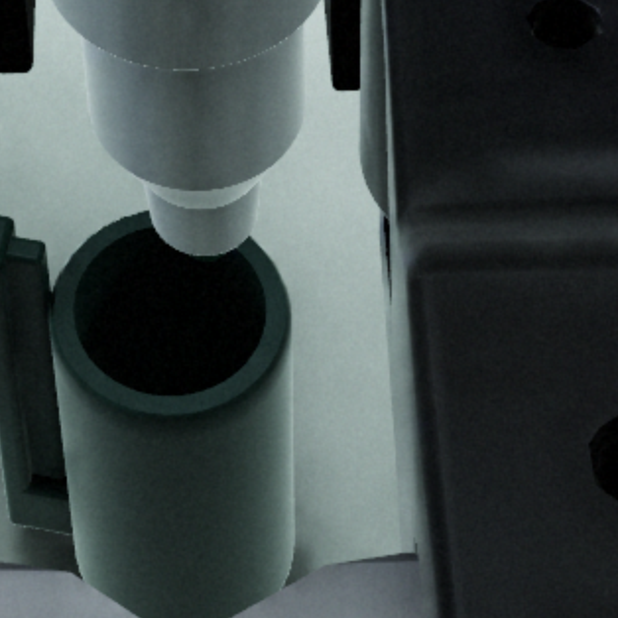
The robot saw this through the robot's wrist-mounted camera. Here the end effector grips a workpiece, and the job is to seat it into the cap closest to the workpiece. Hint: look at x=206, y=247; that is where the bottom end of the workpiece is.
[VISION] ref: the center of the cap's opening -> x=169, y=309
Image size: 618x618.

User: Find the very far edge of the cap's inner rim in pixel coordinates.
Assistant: x=163, y=226

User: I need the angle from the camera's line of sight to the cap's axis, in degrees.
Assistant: 33

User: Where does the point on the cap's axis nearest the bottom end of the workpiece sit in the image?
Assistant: x=157, y=165

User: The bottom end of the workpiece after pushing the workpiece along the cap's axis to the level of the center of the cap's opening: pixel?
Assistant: x=216, y=391

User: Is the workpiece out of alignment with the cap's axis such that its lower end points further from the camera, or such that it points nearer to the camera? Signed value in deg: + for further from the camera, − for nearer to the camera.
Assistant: -1

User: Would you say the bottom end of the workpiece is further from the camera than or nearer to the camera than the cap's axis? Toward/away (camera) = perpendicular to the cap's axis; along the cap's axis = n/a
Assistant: nearer
